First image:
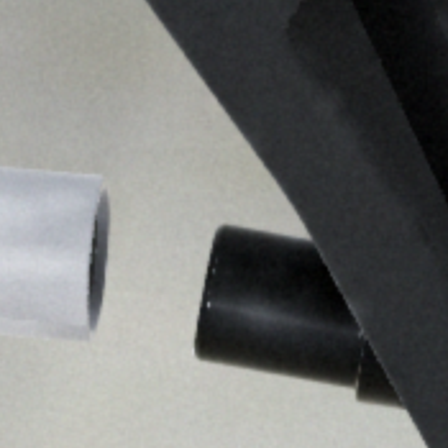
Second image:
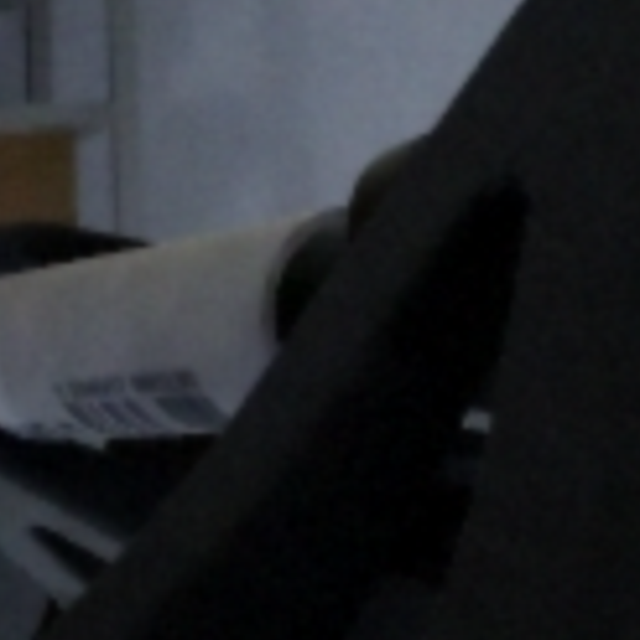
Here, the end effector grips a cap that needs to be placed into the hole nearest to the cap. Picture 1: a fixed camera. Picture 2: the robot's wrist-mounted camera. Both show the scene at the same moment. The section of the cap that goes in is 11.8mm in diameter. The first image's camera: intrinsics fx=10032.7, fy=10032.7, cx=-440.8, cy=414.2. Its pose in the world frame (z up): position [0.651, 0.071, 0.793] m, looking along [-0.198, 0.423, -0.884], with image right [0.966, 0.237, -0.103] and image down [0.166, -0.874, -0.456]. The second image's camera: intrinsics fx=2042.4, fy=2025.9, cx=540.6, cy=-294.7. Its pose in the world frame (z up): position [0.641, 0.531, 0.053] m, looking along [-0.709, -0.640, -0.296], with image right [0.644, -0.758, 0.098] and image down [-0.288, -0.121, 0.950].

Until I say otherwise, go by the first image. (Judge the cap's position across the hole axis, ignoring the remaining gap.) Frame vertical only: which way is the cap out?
Toward the bottom
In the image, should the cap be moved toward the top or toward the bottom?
Top
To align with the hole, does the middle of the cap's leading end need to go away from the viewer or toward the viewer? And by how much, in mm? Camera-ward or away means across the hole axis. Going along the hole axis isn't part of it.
Toward, 4 mm
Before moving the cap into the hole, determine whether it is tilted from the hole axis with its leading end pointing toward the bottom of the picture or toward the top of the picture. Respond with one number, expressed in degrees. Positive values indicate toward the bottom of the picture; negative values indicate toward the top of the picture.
-5
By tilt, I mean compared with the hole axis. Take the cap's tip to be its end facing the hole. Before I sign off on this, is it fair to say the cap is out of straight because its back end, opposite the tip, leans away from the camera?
Yes
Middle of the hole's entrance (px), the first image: [98, 259]
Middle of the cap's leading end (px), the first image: [204, 290]
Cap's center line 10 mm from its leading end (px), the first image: [321, 312]
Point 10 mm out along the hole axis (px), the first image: [217, 270]
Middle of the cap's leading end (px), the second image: [420, 237]
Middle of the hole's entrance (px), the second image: [356, 314]
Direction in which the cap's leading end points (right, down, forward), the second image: [-0.61, 0.39, 0.70]
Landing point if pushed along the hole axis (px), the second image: [350, 249]
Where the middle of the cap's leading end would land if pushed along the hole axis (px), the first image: [101, 281]
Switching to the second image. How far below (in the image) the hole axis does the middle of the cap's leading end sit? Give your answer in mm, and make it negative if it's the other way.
-4
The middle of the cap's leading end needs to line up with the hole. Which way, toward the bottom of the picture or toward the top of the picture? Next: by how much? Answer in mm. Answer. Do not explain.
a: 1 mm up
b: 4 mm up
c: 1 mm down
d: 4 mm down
d
